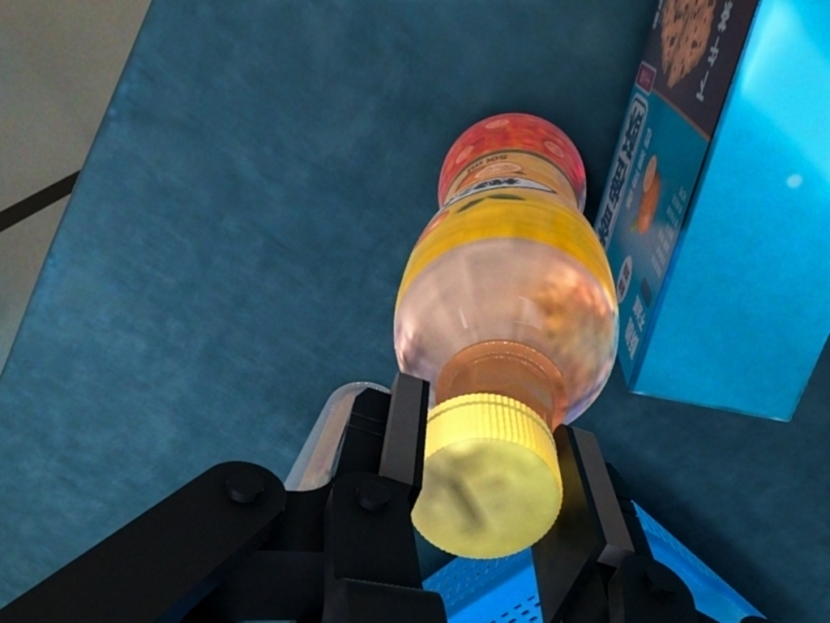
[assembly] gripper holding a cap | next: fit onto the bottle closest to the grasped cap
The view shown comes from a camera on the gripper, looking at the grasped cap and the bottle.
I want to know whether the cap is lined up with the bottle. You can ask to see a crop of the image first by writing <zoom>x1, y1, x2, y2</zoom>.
<zoom>320, 260, 620, 560</zoom>
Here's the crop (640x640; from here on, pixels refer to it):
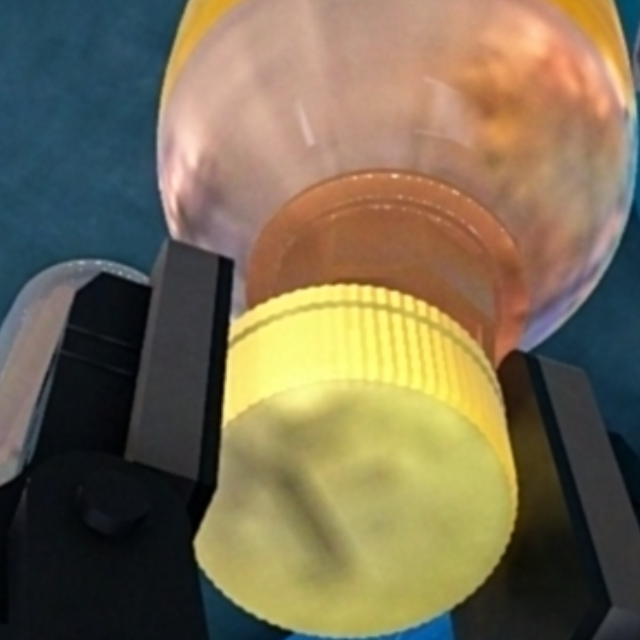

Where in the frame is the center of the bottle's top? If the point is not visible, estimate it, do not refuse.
(382, 361)

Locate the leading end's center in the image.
(342, 420)

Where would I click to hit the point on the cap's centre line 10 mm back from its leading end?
(347, 487)

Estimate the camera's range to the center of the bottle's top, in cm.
16.2 cm

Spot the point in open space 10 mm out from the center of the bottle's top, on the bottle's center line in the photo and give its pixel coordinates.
(381, 420)

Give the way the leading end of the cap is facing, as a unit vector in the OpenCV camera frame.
[0.03, -0.41, 0.91]

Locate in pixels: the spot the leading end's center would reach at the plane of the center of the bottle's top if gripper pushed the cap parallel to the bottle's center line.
(347, 330)

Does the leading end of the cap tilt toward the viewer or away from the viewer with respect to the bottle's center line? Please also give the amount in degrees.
away, 1°

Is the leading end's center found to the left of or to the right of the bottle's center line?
left

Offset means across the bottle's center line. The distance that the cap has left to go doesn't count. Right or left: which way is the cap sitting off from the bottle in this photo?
left

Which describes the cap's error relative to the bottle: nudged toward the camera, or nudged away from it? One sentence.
It's nudged toward the camera.

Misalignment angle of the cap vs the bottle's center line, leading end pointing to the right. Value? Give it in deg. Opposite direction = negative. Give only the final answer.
-5
